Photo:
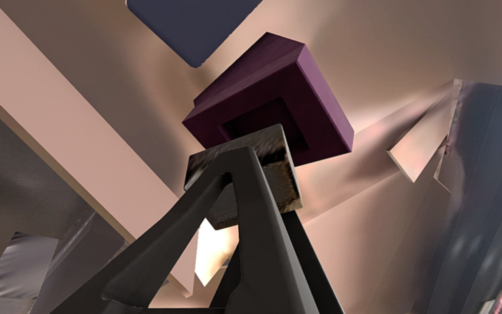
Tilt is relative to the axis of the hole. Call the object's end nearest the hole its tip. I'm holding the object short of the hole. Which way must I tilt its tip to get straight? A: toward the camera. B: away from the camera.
A

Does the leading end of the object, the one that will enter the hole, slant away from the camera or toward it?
away

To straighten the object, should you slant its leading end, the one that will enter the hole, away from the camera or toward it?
toward

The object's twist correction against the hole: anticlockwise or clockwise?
The twist correction is anticlockwise.

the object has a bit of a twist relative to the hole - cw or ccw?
cw

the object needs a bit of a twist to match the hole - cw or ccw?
ccw

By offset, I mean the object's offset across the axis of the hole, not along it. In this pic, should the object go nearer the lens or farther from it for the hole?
Farther

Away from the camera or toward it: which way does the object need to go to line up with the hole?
away

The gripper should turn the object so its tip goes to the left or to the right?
So the tip goes to the right.

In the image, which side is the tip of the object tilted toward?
Left

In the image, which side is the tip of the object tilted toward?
Left
